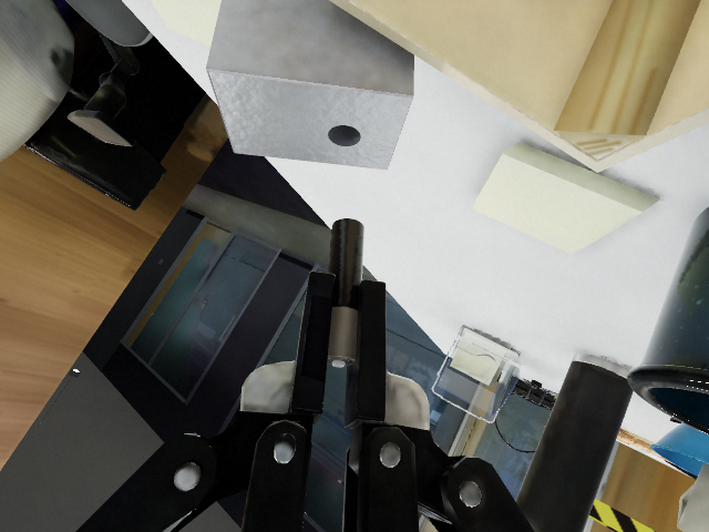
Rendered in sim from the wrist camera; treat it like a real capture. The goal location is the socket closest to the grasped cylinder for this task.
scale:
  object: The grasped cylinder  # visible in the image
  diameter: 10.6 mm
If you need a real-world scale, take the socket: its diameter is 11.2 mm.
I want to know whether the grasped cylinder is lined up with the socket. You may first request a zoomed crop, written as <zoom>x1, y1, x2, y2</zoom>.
<zoom>160, 70, 500, 410</zoom>
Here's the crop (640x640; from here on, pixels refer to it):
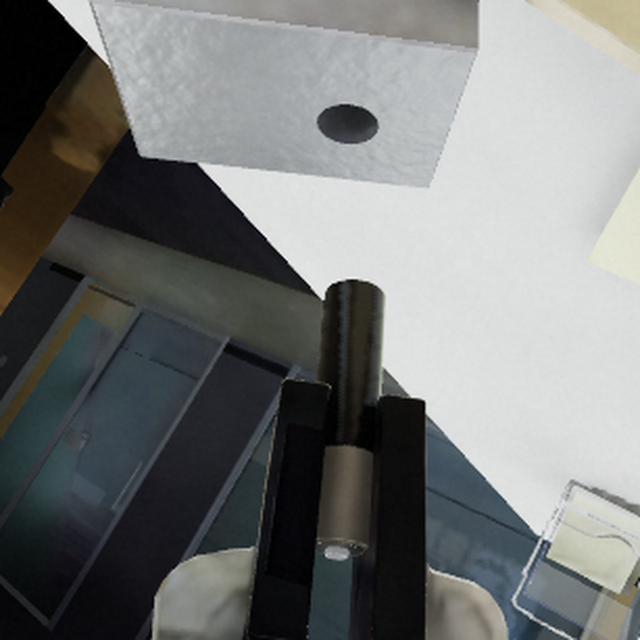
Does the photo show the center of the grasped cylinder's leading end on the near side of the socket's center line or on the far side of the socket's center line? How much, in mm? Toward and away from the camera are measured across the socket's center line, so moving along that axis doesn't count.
far side, 3.6 mm
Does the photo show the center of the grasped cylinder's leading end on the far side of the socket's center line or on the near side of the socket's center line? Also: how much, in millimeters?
far side, 3.6 mm
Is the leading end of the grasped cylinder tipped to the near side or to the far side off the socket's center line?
far side
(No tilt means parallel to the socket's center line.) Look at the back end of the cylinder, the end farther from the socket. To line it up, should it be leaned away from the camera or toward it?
Away
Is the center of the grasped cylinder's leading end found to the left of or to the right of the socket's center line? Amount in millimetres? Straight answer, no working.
right, 3.5 mm
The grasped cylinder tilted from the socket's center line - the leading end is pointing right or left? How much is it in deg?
0 degrees
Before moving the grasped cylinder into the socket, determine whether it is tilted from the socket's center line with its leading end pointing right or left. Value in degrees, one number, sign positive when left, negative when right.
0
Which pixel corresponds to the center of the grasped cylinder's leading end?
(355, 295)
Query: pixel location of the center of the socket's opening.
(347, 124)
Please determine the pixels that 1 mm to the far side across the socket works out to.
3.5
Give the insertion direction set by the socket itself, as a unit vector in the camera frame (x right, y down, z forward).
[0.06, -0.95, 0.31]
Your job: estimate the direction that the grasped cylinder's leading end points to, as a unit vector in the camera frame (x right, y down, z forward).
[0.05, -0.89, 0.45]
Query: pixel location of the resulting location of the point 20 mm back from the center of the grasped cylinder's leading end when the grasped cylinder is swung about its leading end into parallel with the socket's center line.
(347, 407)
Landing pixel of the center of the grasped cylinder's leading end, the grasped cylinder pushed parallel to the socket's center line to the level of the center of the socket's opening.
(365, 138)
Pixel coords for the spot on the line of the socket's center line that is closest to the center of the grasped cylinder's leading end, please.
(335, 285)
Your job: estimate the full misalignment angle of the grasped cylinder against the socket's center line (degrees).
8 degrees
